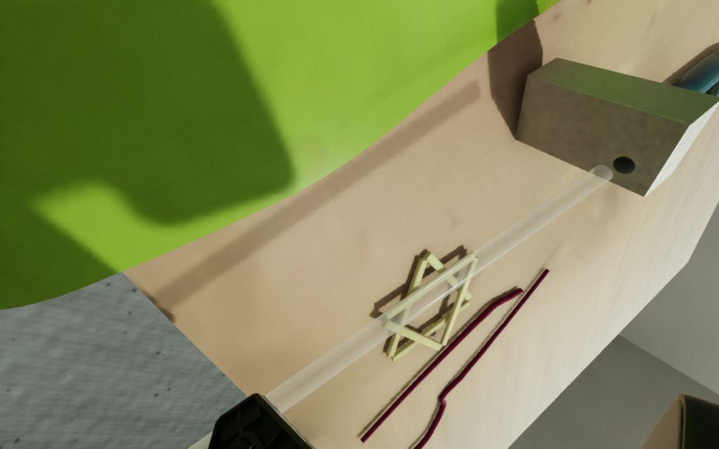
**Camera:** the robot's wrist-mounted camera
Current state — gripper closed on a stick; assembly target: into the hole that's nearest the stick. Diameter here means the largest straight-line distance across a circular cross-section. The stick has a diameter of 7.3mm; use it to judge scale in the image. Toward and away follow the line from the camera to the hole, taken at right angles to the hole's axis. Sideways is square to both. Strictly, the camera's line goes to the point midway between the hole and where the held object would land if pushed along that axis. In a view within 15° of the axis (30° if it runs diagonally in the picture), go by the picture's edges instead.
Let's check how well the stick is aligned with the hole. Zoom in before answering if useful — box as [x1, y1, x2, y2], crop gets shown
[530, 90, 660, 220]
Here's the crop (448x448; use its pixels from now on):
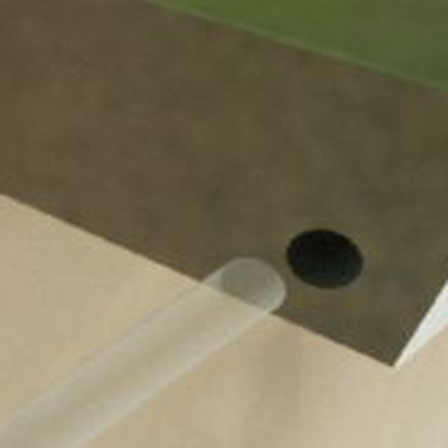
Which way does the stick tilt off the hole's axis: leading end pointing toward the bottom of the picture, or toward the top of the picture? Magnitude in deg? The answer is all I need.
Down, 3 degrees
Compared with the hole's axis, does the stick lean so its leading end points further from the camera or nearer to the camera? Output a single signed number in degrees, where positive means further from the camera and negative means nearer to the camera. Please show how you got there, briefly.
If it were straight, the stick would be seen about 41° from end-on
It's seen about 43° from end-on
Its back end leans 43 - 41 = 2° further from the camera, so its leading end points nearer to the camera
Final answer: -2
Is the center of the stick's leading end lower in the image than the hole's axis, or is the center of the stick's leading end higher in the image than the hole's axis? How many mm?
Higher, 2.8 mm
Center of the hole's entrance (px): (323, 259)
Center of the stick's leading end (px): (252, 285)
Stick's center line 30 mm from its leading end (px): (70, 412)
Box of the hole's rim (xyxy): [286, 229, 362, 288]
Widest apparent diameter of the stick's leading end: 68 px
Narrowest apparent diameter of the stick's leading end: 51 px
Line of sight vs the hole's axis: 39 degrees
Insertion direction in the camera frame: [0.81, -0.53, 0.27]
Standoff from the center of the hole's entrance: 10.9 mm
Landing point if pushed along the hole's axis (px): (307, 241)
